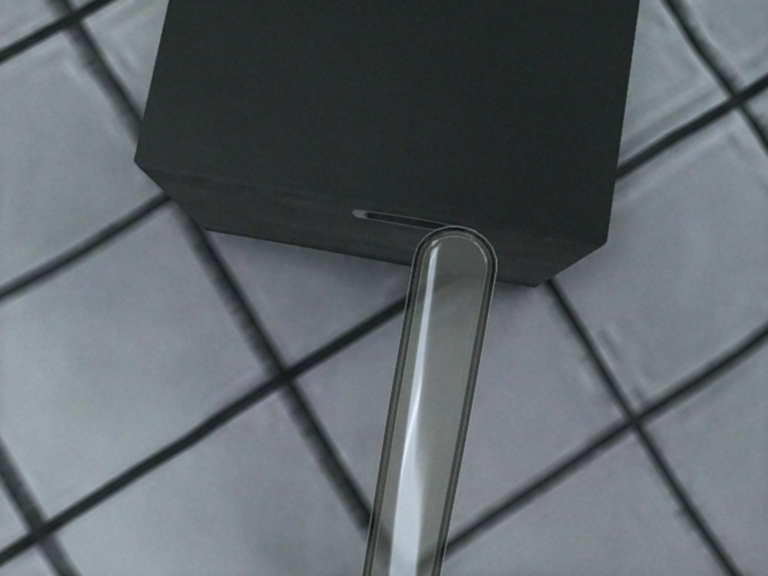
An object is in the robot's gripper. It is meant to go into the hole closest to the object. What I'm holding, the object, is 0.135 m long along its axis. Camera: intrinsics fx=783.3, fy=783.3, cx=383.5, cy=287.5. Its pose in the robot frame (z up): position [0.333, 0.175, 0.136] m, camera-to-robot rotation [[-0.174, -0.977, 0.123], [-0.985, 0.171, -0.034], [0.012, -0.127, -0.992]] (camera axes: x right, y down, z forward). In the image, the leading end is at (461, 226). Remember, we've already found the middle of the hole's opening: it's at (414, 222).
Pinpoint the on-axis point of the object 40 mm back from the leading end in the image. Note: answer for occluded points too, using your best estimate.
(408, 536)
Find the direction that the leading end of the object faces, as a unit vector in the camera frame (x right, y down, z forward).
[0.16, -0.98, -0.06]
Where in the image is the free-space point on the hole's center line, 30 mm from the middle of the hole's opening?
(375, 454)
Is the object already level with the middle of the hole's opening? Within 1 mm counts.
yes
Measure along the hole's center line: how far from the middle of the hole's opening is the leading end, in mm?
0.4 mm
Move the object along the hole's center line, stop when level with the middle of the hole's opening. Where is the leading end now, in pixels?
(462, 223)
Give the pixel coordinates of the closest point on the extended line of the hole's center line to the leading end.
(414, 225)
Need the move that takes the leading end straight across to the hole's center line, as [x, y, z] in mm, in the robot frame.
[1.9, 5.4, -4.1]
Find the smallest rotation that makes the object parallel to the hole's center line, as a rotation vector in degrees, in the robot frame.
[4, 10, 0]
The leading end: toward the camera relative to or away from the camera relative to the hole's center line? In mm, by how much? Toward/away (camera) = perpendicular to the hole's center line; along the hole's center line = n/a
toward, 3.8 mm
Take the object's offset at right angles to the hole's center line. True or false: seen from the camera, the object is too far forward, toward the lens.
True
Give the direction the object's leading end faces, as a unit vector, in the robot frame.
[0.93, -0.33, 0.19]
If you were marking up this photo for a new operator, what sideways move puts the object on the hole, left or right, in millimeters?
Left, 5.9 mm
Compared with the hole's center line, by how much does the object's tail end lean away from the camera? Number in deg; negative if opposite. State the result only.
11
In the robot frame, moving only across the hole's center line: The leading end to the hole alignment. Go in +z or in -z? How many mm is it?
-z, 4.1 mm
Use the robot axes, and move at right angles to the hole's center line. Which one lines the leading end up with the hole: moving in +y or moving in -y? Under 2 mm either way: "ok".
+y
